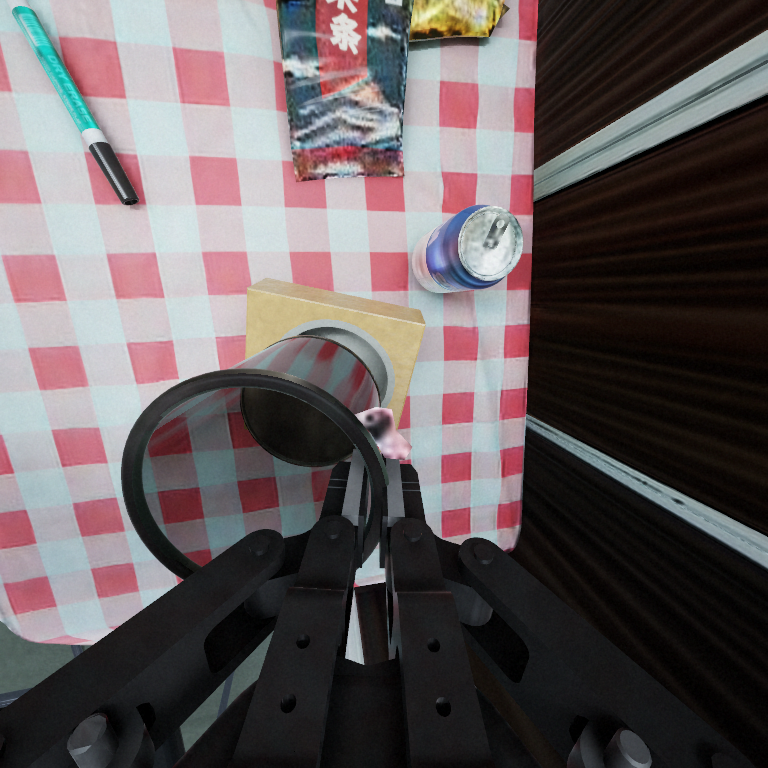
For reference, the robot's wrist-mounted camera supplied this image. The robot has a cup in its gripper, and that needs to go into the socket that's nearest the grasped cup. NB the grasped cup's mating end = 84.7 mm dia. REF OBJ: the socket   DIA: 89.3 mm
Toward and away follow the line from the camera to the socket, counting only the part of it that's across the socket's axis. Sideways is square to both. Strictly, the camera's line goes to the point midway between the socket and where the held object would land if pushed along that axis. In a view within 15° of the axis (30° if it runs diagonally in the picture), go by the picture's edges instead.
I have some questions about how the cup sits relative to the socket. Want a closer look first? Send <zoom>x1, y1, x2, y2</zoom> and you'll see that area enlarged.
<zoom>160, 200, 630, 670</zoom>
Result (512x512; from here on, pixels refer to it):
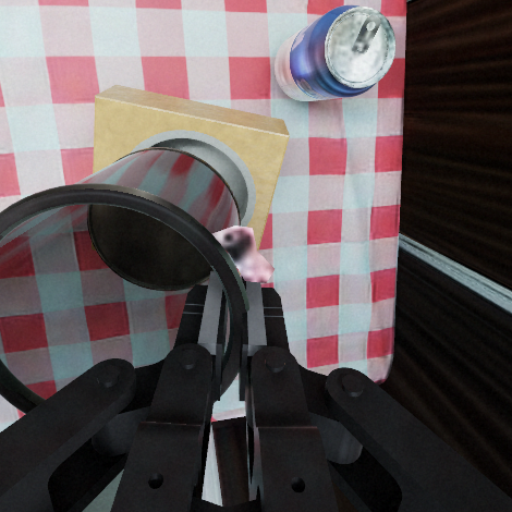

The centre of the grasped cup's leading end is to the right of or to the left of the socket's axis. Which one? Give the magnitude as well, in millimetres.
Left, 7.7 mm

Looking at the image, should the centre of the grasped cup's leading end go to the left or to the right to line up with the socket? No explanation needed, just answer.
Right

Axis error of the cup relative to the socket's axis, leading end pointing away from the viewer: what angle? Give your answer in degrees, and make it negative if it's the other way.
9.8

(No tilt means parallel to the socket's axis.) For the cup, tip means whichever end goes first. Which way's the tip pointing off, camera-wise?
Away from the camera.

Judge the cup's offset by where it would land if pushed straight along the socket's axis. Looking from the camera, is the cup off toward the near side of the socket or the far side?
Near side

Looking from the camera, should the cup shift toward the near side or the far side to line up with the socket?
Far side

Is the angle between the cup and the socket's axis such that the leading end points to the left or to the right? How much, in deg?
Right, 3.6 deg

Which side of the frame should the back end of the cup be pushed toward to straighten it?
Right

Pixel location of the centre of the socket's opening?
(187, 197)

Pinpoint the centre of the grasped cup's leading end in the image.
(165, 222)

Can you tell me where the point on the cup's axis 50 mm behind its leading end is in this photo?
(141, 261)

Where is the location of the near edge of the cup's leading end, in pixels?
(190, 152)

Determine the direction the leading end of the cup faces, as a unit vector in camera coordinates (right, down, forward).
[0.00, -0.28, 0.96]

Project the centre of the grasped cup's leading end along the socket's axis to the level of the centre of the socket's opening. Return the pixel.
(182, 178)

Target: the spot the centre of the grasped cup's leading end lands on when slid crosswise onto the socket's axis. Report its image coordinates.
(172, 243)

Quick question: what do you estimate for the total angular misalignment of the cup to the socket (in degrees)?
10.4 deg
